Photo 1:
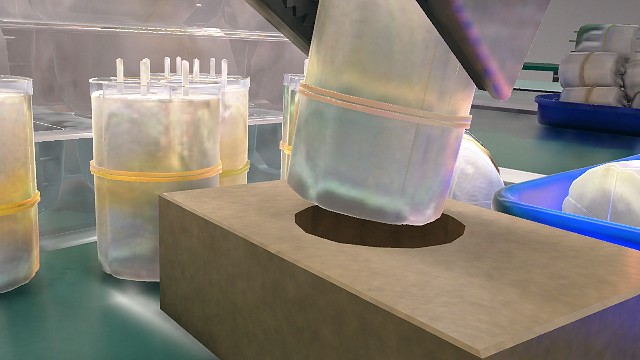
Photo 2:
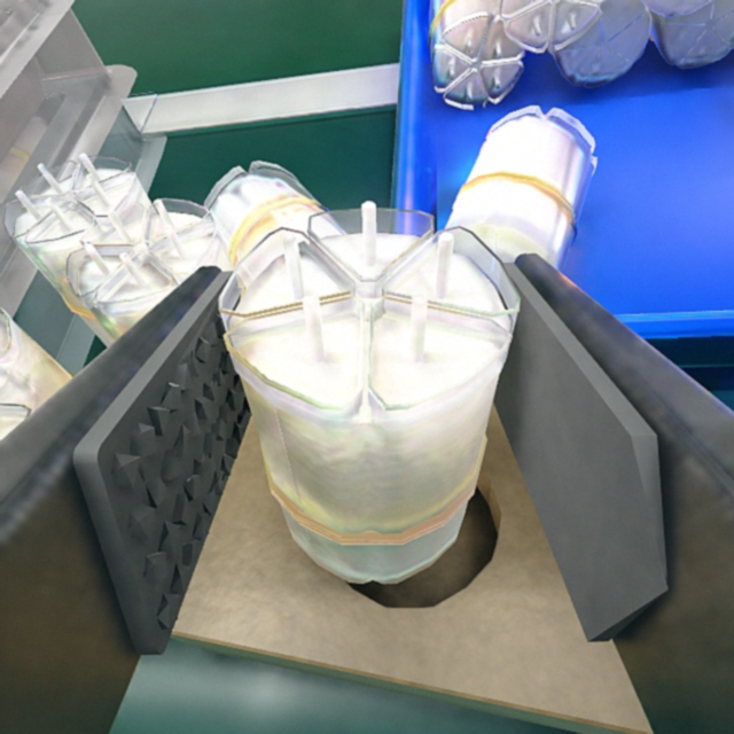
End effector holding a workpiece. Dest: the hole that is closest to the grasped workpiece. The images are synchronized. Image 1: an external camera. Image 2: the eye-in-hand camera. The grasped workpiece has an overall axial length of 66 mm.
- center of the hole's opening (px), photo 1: (378, 221)
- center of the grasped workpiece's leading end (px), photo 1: (362, 201)
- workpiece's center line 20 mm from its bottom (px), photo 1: (380, 119)
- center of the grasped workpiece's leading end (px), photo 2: (374, 497)
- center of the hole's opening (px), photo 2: (406, 511)
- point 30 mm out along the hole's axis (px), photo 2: (392, 450)
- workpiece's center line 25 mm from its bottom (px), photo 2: (372, 432)
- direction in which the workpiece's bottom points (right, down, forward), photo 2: [0.03, 0.65, 0.76]
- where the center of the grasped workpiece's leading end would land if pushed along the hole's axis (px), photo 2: (376, 503)
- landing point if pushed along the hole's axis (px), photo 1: (361, 214)

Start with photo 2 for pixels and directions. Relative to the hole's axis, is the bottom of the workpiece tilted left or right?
left

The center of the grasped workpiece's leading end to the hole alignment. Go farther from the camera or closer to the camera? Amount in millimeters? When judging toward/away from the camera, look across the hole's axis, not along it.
4 mm closer

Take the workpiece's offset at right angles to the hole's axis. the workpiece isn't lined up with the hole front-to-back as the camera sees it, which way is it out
back, away from the camera

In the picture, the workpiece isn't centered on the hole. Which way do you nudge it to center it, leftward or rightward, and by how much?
Rightward, 6 mm

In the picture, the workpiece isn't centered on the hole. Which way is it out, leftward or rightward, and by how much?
Leftward, 6 mm

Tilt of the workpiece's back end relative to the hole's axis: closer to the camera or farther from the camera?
farther

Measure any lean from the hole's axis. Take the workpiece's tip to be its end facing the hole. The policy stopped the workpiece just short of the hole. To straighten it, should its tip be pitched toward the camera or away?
Its tip should be pitched away from the camera.
